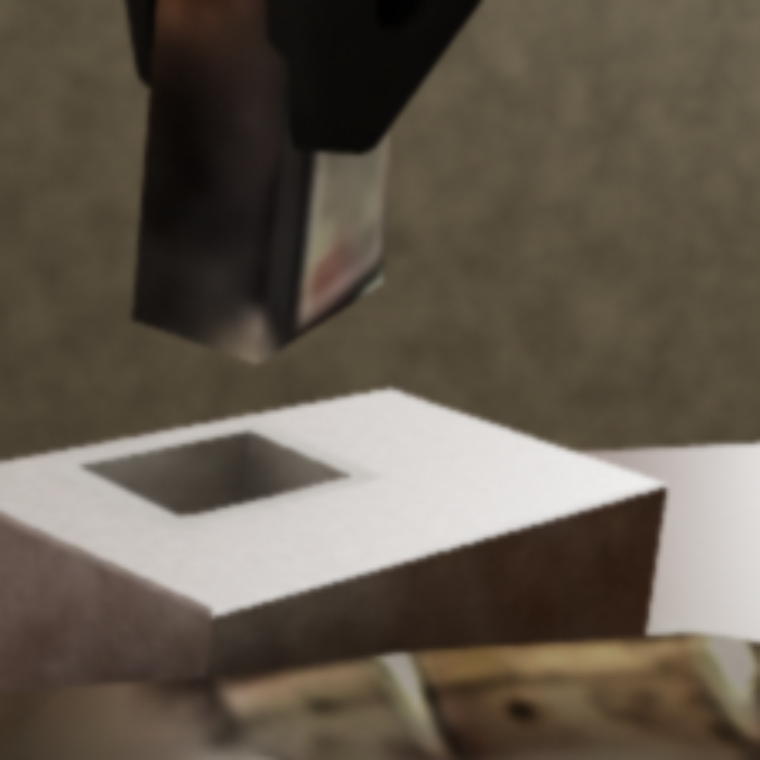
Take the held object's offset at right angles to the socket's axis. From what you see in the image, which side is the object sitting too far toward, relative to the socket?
The right

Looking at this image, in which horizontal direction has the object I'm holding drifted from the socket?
To the right.

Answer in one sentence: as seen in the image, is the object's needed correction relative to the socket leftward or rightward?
Its needed correction is leftward.

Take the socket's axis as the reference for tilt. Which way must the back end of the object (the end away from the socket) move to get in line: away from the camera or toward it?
Away from the camera

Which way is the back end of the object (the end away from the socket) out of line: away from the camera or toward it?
Toward it

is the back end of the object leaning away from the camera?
no

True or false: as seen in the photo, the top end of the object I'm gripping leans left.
True

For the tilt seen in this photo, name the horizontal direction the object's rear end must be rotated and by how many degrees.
Right, 4°

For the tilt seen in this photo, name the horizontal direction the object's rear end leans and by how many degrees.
Left, 4°

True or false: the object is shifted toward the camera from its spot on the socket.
True

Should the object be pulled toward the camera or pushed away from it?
pushed

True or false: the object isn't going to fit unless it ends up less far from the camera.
False
